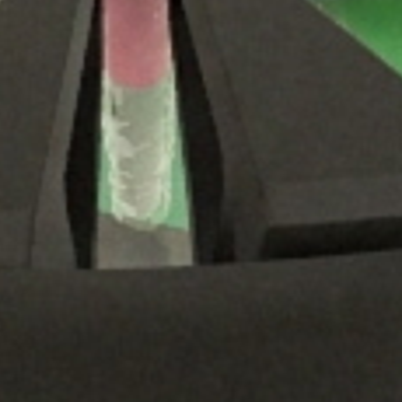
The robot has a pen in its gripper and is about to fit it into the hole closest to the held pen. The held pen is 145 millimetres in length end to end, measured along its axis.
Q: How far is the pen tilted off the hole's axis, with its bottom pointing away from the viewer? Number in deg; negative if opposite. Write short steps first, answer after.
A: If it were straight, the pen would be seen about 38° from end-on
It's seen about 21° from end-on
Its upper end leans 38 - 21 = 17° toward the viewer, so its bottom points away from the viewer
Answer: +17

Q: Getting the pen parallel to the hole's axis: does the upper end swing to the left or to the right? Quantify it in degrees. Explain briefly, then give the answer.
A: Bottom at (141,204)
50 mm back along its center line: (139,127)
If it were straight, that would be at (139,76)
The difference has a component of 0.8 px to the left
At about 4.28 px/mm, that's 0.8 / 4.28 = 0.2 mm
Its upper end leans asin(0.2 / 50) = 0° that way
Answer: 0°

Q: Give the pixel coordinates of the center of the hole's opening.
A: (142,261)

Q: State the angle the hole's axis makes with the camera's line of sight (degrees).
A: 34°

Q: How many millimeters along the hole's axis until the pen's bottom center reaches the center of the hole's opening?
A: 24.2 mm

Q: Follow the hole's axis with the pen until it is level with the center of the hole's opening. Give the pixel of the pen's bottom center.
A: (142,253)
